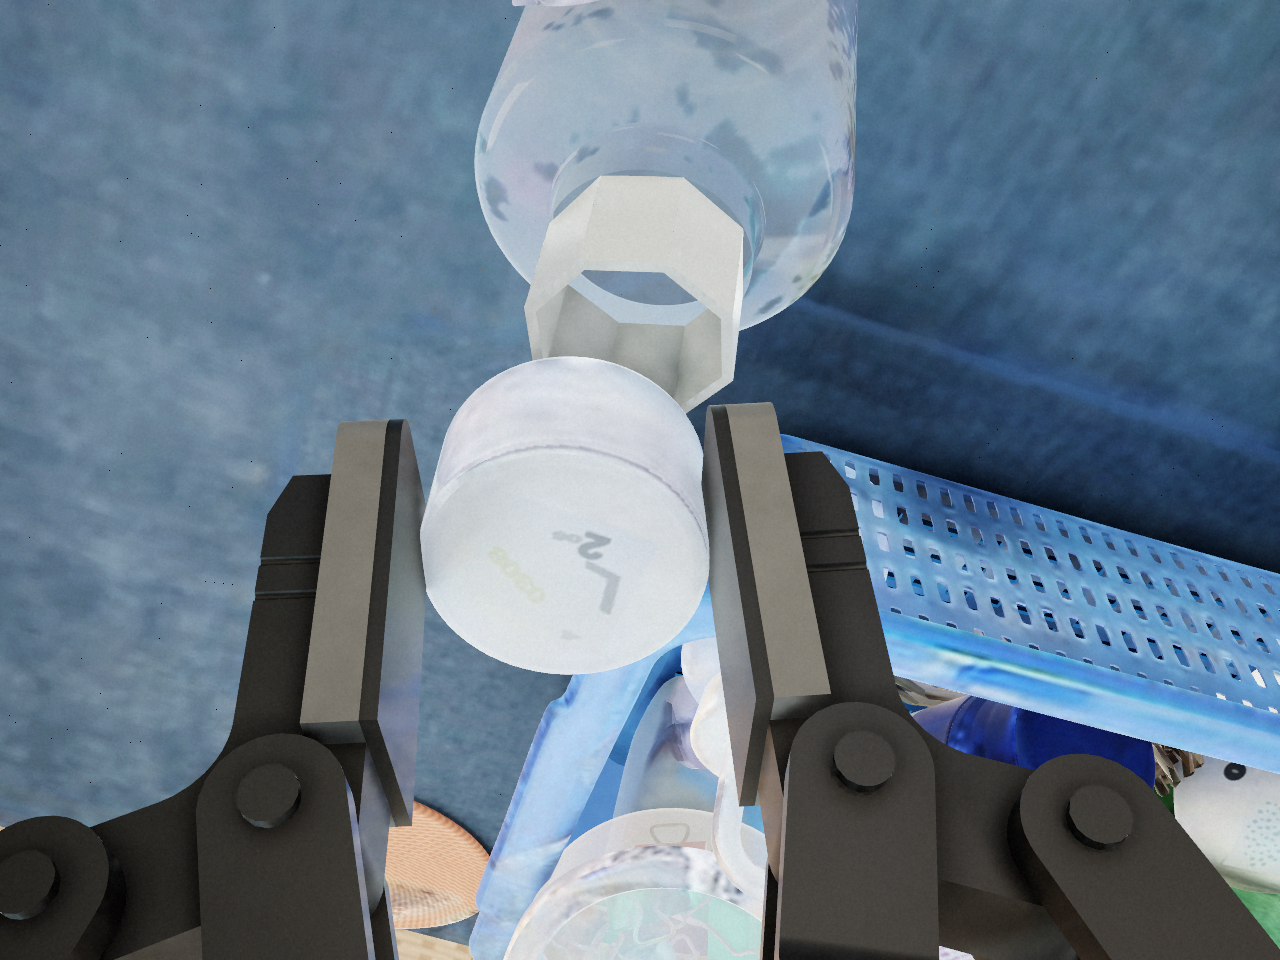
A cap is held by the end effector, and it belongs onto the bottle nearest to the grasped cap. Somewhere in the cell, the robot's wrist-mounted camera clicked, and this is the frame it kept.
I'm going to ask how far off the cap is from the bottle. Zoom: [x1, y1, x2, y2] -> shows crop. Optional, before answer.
[360, 180, 870, 690]
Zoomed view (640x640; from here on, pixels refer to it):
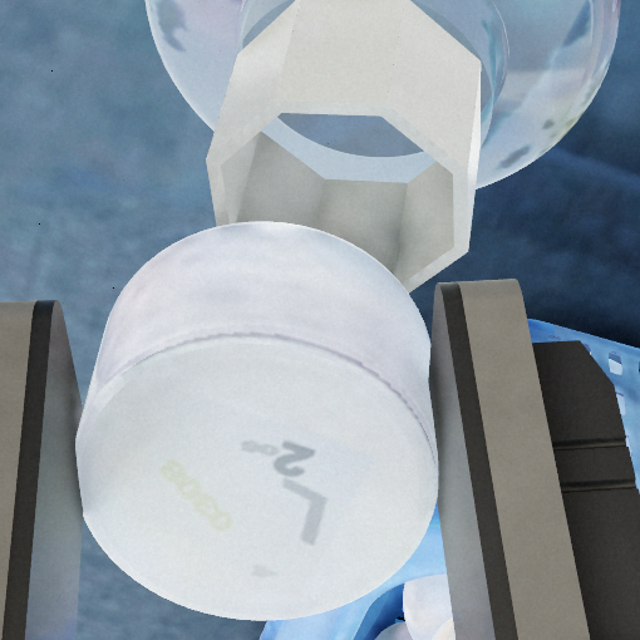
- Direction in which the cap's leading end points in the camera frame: [0.01, -0.56, 0.83]
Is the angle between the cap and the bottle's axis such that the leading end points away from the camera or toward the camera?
Away
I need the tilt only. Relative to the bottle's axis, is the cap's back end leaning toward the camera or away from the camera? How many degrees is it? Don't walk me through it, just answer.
14° toward
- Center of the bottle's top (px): [336, 207]
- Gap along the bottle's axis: 10 mm
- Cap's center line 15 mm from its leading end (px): [259, 448]
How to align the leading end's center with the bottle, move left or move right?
Right
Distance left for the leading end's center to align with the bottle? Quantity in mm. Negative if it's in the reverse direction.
-4
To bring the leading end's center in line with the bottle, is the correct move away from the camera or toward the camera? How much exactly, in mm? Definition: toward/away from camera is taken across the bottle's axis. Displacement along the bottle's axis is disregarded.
13 mm toward
